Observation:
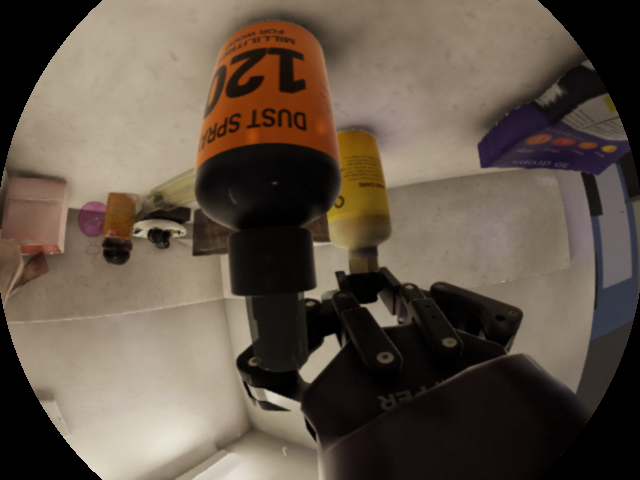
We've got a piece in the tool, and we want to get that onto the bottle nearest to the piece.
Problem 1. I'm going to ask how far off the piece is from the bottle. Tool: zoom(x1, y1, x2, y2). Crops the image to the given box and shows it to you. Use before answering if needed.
zoom(300, 240, 400, 340)
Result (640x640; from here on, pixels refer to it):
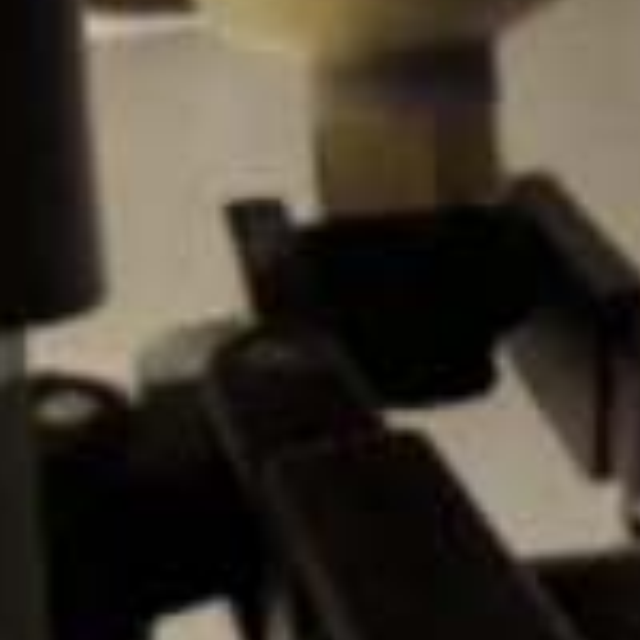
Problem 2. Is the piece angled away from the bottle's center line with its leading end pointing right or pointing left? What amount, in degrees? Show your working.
Leading end at (400, 215)
20 mm back along its center line: (415, 390)
If it were straight, that would be at (416, 389)
The difference has a component of 0.5 px left
At about 8.85 px/mm, that's 0.5 / 8.85 = 0.1 mm
Its rear end leans asin(0.1 / 20) = 0° that way
Answer: 0 degrees
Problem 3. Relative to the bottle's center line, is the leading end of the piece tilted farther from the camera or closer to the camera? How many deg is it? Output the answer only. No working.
1 degree farther
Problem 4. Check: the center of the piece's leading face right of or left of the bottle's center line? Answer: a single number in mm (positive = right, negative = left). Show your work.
Leading end at (400, 215), bottle at (414, 205)
Gap along the axis ≈ 0.8 mm
Pushed straight on, it lands at (400, 208)
Its miss has a component of 14.5 px left
Scale that way ≈ 8.84 px/mm
Offset = 14.5 / 8.84 = 1.6 mm
Answer: -1.6
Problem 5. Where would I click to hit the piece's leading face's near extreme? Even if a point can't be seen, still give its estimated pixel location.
(400, 222)
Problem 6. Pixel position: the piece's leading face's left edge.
(280, 227)
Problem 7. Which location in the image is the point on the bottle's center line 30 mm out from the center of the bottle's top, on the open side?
(436, 462)
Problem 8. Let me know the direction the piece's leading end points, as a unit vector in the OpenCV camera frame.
[-0.09, -0.99, 0.11]
